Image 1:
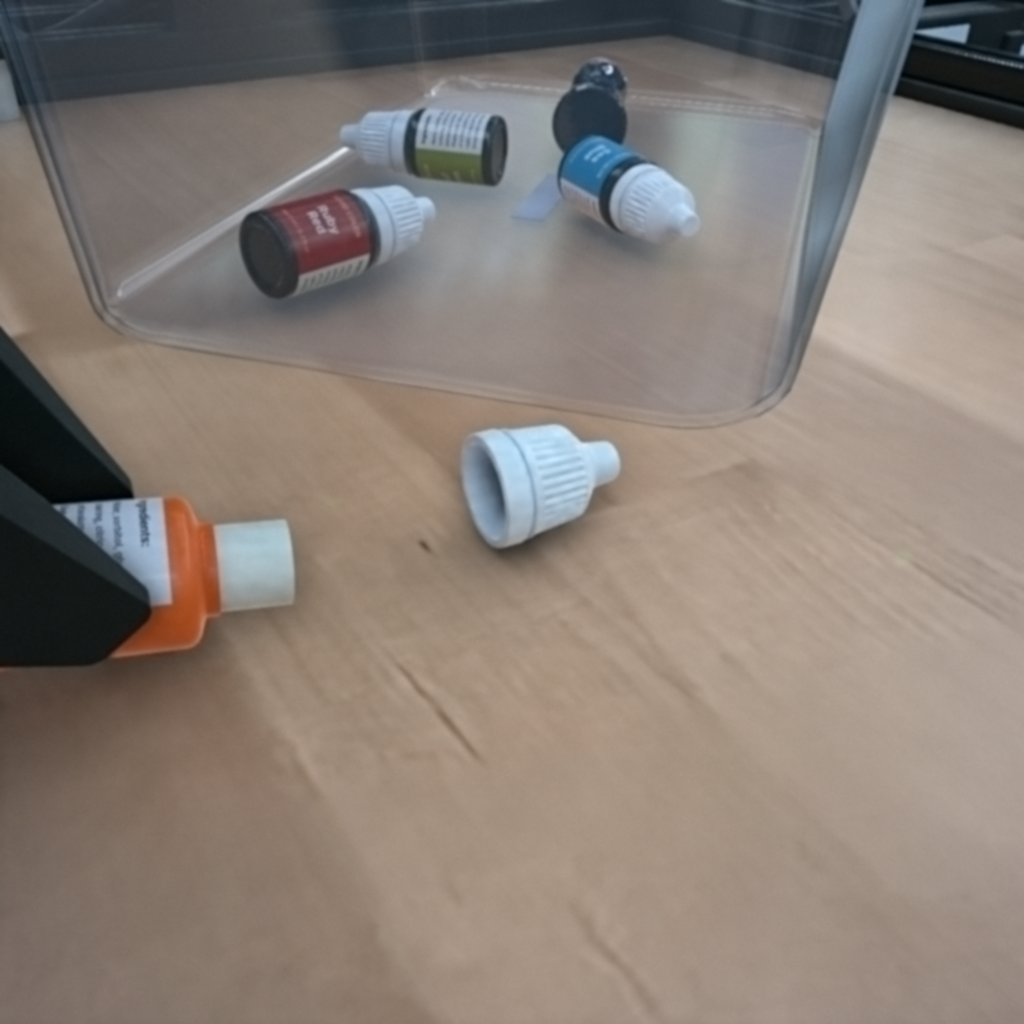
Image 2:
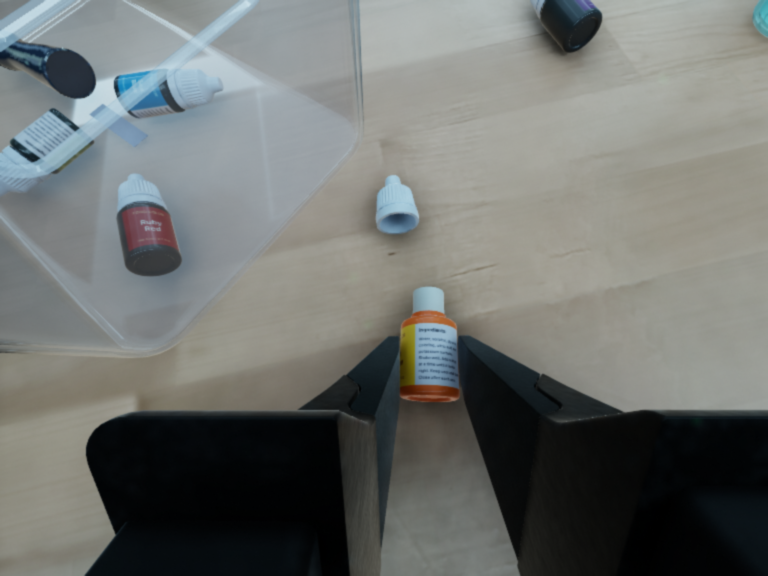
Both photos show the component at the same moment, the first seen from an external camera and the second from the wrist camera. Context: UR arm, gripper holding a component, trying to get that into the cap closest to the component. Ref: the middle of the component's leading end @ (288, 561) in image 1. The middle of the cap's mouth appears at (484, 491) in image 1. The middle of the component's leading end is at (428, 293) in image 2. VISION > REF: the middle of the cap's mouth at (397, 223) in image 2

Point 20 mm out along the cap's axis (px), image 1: (353, 524)
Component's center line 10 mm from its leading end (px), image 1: (206, 569)
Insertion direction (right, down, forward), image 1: [0.90, -0.23, 0.37]
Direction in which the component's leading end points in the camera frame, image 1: [0.94, -0.08, 0.32]
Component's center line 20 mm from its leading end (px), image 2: (428, 348)
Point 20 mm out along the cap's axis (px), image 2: (403, 269)
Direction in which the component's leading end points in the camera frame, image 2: [0.05, -0.90, 0.43]
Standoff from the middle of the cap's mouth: 31.1 mm
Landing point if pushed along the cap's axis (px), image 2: (417, 218)
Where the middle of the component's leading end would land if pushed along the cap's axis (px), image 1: (507, 505)

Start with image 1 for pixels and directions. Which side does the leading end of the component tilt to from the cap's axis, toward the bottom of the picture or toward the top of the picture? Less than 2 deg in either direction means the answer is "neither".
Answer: Down

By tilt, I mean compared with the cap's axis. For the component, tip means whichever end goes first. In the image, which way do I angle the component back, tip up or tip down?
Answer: Tip up

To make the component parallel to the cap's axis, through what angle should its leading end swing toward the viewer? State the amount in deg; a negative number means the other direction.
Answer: -3

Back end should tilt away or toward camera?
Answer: toward

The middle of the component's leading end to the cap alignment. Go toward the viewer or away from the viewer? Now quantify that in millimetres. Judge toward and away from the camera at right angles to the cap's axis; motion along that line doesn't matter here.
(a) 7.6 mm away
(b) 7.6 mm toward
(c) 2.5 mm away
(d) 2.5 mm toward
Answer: a

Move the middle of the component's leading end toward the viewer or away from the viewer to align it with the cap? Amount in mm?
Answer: 7.6 mm away

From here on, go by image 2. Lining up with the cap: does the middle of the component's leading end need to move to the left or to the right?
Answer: Left

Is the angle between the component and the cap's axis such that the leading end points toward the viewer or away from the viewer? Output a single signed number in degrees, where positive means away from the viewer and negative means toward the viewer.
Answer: 6
